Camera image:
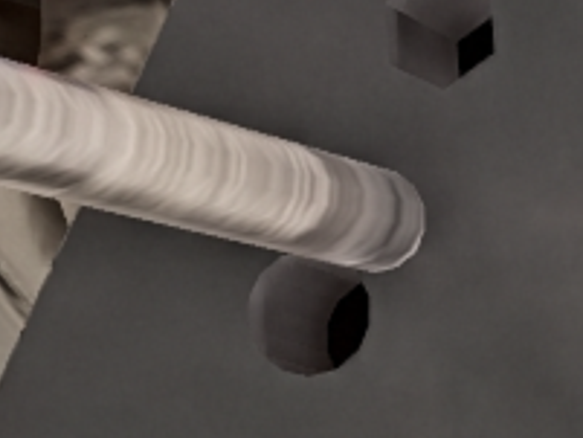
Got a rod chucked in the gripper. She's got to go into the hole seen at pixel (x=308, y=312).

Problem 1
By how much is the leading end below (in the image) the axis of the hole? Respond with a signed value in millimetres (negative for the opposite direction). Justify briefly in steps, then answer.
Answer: Leading end at (375, 220), hole at (308, 312)
Gap along the axis ≈ 2.1 mm
Pushed straight in, it lands at (382, 223)
Its miss has a component of 87.7 px toward the top of the picture
Scale that way ≈ 15.3 px/mm
Offset = 87.7 / 15.3 = 5.7 mm
=> -5.7
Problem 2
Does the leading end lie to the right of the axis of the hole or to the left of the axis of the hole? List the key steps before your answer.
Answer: Leading end at (375, 220), hole at (308, 312)
Gap along the axis ≈ 2.1 mm
Pushed straight in, it lands at (382, 223)
Its miss has a component of 74.0 px to the right
Scale that way ≈ 14.91 px/mm
Offset = 74.0 / 14.91 = 5.0 mm
=> Right
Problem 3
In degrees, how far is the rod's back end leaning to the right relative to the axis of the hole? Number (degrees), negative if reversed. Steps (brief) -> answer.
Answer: Leading end at (375, 220)
50 mm back along its center line: (126, 155)
If it were straight, that would be at (165, 135)
The difference has a component of 39.4 px to the left
At about 16.9 px/mm, that's 39.4 / 16.9 = 2.3 mm
Its back end leans asin(2.3 / 50) = 3° that way, so its leading end points to the right
=> -3
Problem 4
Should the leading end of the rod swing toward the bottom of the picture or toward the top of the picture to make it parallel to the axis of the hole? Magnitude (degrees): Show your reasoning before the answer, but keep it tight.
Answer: Leading end at (375, 220)
50 mm back along its center line: (126, 155)
If it were straight, that would be at (165, 135)
The difference has a component of 18.3 px toward the bottom of the picture
At about 17.45 px/mm, that's 18.3 / 17.45 = 1.0 mm
Its back end leans asin(1.0 / 50) = 1° that way, so its leading end points toward the top of the picture
=> 1° down
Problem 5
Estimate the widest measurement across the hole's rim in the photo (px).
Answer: 128
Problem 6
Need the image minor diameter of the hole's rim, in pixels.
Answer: 121
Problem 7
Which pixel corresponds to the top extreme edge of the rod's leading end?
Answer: (374, 167)
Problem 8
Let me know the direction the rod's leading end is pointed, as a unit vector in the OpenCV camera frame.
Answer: [0.30, 0.07, 0.95]
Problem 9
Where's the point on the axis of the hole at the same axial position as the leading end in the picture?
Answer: (300, 310)
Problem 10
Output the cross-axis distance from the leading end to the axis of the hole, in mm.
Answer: 7.6
